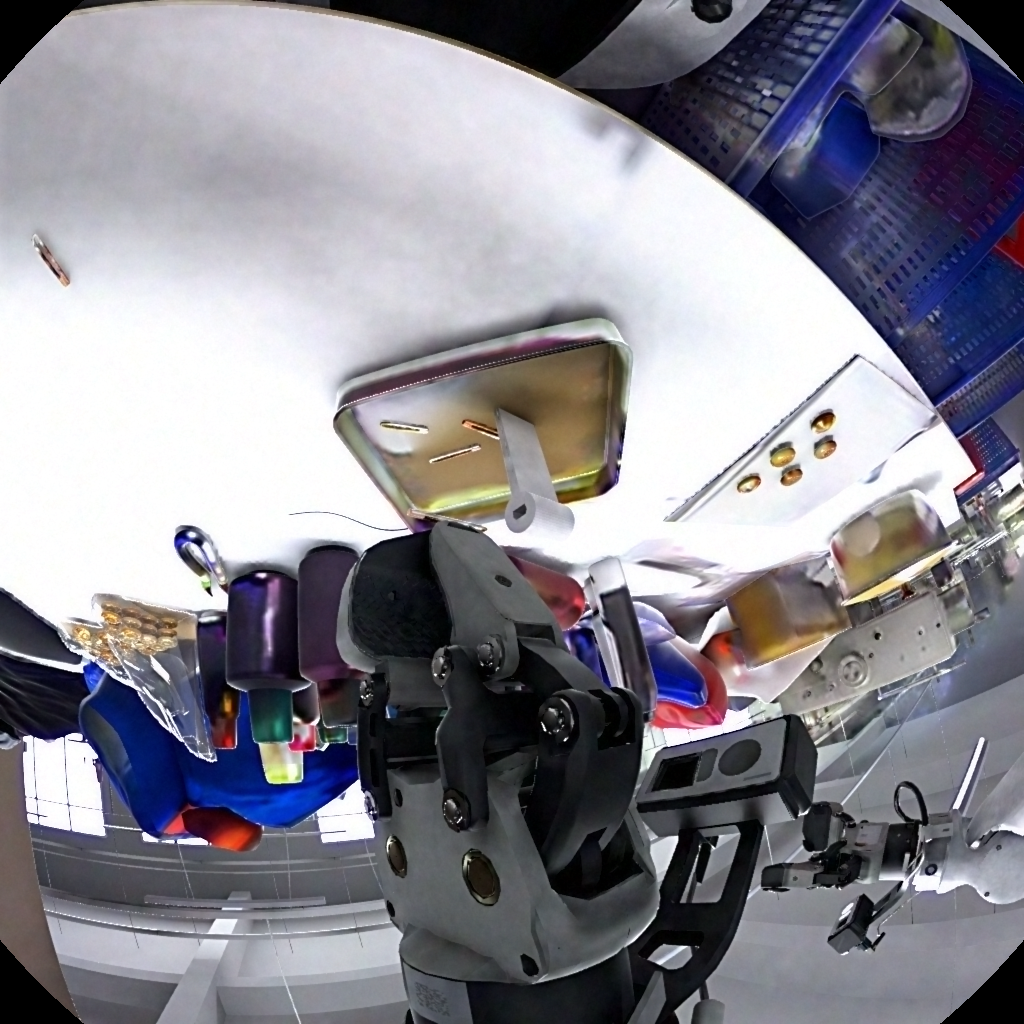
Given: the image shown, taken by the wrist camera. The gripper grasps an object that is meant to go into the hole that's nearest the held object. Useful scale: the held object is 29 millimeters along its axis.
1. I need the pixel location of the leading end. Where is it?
(486, 530)

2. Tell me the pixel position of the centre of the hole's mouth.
(519, 512)

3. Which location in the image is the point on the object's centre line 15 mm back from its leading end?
(448, 521)

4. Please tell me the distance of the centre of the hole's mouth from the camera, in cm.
16.9 cm

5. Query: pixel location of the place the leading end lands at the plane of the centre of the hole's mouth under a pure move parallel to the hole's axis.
(524, 539)

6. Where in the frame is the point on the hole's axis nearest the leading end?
(482, 500)

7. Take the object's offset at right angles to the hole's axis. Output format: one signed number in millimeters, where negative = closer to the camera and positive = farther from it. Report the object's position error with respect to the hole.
-6.3

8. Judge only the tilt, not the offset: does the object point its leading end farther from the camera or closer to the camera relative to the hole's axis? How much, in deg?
6° closer

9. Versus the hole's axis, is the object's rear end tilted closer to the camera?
no

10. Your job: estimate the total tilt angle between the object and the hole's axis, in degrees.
6
